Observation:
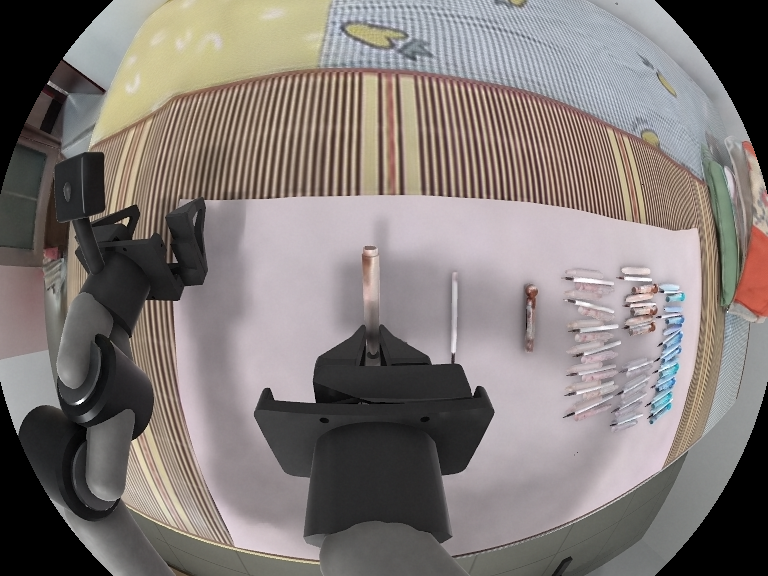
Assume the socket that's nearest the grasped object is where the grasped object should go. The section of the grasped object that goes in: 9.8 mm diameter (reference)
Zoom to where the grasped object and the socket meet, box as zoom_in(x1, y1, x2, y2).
zoom_in(320, 280, 420, 380)
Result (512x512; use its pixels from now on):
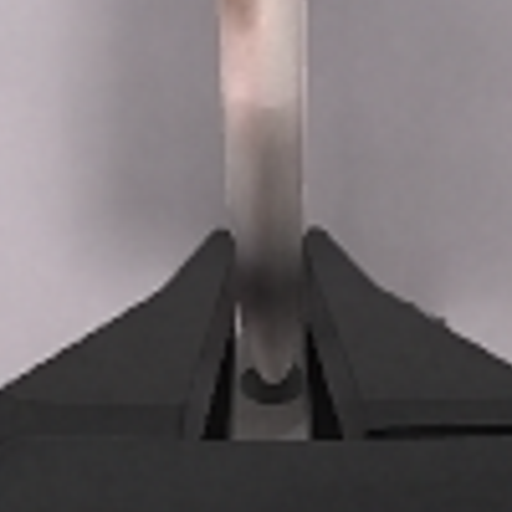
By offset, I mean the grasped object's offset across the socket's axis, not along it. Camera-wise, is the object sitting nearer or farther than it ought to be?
nearer
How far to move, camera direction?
2.8 mm away from the camera.
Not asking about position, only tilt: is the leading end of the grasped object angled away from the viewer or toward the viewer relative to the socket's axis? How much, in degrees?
away, 2°
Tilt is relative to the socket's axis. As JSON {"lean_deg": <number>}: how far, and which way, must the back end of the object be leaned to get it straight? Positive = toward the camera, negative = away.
{"lean_deg": -2}
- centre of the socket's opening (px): (273, 382)
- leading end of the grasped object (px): (272, 376)
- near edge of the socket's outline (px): (273, 405)
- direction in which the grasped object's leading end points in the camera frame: [0.00, 0.89, 0.46]
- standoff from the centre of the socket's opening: 3.5 mm
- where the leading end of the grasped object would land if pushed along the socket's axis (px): (273, 393)
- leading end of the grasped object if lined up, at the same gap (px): (272, 365)
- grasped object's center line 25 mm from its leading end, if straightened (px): (268, 241)
